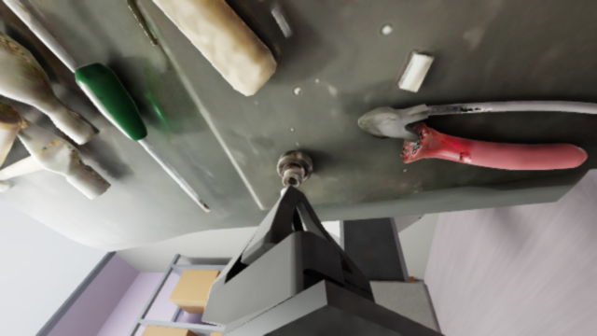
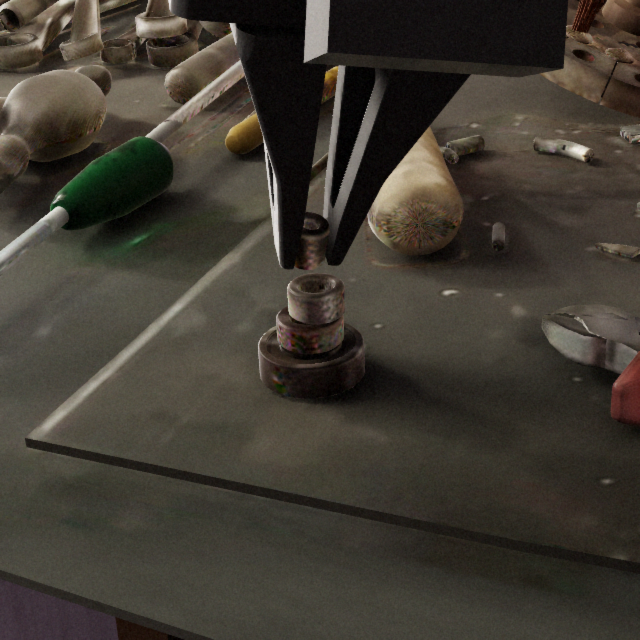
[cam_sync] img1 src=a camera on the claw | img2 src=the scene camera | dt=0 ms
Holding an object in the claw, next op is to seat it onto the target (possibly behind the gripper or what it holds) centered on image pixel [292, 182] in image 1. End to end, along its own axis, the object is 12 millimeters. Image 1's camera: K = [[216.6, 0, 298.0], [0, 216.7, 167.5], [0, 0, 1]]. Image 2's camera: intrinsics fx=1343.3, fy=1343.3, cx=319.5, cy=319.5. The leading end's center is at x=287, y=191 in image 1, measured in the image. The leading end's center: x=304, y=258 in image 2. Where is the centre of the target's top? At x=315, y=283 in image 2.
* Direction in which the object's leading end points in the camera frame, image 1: [-0.16, -0.67, 0.72]
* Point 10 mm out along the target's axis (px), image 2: x=314, y=251
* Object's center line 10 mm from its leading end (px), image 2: x=309, y=230
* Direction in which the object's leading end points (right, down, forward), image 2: [-0.14, 0.75, 0.65]
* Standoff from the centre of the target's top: 7.9 mm
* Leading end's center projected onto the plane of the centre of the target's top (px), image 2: x=305, y=284
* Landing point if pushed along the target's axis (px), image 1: x=289, y=184
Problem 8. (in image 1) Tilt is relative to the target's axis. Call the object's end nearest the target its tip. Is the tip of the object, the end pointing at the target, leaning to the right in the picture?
No
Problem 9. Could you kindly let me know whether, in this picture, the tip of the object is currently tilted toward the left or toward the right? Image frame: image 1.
The tip is tilted toward the left.
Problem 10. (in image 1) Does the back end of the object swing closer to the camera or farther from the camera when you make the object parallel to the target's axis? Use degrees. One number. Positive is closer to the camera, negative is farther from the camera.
0
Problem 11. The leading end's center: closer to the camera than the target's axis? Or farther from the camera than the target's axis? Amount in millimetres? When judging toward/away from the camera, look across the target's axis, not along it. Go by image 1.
2.2 mm farther
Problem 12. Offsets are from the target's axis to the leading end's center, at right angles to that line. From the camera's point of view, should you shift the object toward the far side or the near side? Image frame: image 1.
The near side
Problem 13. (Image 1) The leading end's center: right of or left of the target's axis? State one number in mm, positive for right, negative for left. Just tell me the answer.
-1.6
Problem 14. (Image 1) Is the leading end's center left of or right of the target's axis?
Left
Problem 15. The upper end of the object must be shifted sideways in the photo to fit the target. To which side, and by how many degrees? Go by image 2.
Left, 10°
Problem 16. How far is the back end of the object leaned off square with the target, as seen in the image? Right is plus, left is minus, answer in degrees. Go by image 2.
10°
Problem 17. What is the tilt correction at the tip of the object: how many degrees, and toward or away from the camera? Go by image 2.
14° toward the camera
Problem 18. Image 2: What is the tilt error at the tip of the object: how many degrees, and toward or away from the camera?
14° away from the camera
